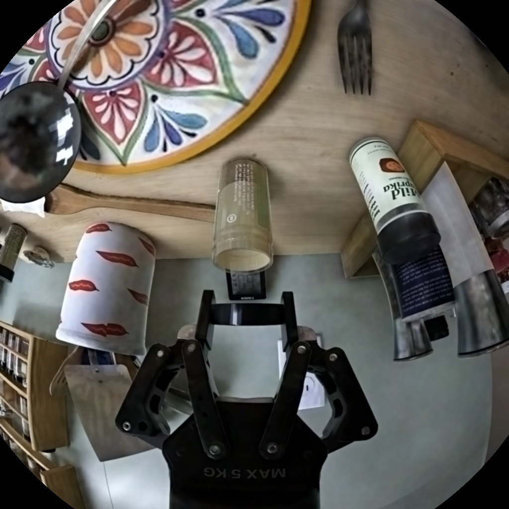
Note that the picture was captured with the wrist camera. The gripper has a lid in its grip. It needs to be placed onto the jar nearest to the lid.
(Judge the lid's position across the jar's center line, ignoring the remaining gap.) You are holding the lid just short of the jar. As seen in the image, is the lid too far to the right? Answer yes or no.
Yes
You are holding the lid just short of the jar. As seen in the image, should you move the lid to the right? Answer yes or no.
No
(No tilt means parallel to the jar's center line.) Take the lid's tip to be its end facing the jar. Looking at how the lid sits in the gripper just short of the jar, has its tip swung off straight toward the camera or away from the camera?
Its tip has swung 10° toward the camera.
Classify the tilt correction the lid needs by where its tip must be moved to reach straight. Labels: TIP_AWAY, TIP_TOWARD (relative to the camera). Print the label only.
TIP_AWAY
